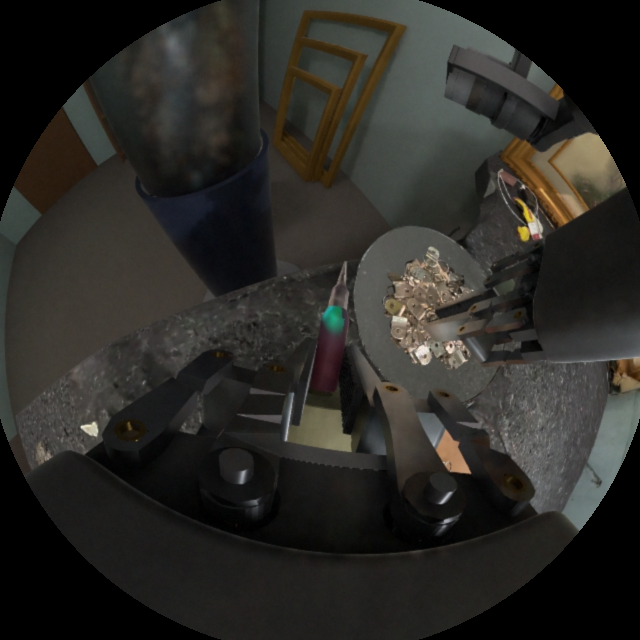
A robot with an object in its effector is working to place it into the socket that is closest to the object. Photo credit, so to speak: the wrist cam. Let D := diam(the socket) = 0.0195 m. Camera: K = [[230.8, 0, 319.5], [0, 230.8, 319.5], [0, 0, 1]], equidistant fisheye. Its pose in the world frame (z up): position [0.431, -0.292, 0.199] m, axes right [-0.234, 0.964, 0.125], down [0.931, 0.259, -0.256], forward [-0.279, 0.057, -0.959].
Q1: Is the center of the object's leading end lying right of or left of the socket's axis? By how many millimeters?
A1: Right, 2.3 mm
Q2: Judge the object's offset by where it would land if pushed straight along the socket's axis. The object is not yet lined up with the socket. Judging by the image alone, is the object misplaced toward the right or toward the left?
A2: Toward the right
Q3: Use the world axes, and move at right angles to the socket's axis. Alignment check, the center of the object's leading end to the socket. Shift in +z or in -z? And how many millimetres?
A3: Can't tell exactly from this view: probably between 18.0 mm -z and 7.0 mm -z. A closer look or another angle would help.
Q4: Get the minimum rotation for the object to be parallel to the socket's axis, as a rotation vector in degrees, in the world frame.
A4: [0, 6, 1]
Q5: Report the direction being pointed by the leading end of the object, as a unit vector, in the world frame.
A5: [0.99, 0.06, -0.10]
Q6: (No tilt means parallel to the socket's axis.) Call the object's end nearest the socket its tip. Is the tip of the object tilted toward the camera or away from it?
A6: toward
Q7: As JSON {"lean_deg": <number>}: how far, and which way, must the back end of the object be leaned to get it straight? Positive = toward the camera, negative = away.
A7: {"lean_deg": 6}
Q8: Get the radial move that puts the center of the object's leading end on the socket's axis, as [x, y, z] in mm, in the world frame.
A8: [-2.3, -1.0, -11.0]
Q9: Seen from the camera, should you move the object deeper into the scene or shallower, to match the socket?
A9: Deeper
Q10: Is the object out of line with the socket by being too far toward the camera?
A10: Yes
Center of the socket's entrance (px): (318, 391)
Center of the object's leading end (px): (322, 389)
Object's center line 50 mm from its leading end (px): (337, 310)
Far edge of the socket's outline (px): (318, 388)
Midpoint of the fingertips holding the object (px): (328, 359)
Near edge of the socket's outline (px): (317, 395)
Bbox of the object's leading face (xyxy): [308, 386, 336, 392]
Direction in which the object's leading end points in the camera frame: [-0.18, 0.97, -0.18]
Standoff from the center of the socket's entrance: 4.7 mm
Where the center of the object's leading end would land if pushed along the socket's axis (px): (320, 396)
